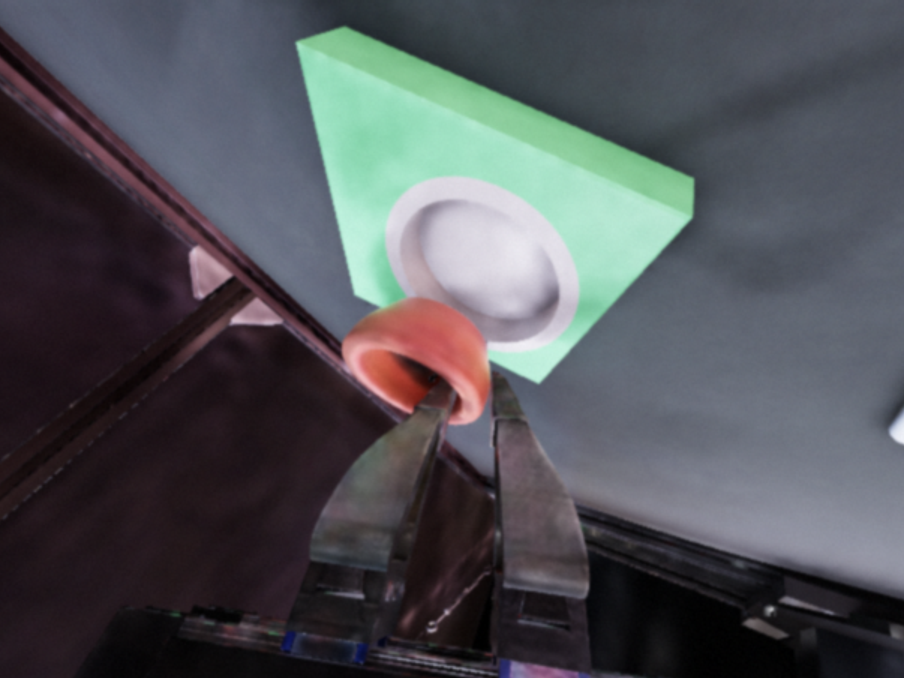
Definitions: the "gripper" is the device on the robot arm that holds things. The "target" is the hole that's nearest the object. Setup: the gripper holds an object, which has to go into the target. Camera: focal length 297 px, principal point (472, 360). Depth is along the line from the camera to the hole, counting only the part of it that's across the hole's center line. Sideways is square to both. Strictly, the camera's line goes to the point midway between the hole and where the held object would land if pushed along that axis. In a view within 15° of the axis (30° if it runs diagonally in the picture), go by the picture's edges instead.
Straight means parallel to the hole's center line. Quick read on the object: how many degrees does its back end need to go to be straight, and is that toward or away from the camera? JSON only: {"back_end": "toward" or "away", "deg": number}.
{"back_end": "away", "deg": 2}
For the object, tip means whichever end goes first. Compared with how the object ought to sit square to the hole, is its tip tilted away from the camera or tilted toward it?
Away from the camera
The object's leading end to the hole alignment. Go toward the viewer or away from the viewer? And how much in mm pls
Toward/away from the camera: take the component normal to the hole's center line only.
Toward, 35 mm
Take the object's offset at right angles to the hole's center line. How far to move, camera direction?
35 mm toward the camera.
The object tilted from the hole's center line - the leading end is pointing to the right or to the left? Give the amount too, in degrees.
Left, 2°
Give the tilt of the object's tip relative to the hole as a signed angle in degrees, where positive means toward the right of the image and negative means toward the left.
-2°
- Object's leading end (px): (438, 336)
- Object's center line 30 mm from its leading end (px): (411, 384)
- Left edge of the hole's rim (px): (401, 236)
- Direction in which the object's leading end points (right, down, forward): [0.35, -0.77, 0.53]
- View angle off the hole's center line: 47°
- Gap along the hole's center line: 10 mm
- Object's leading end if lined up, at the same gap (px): (464, 301)
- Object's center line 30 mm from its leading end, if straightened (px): (408, 383)
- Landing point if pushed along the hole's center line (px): (447, 322)
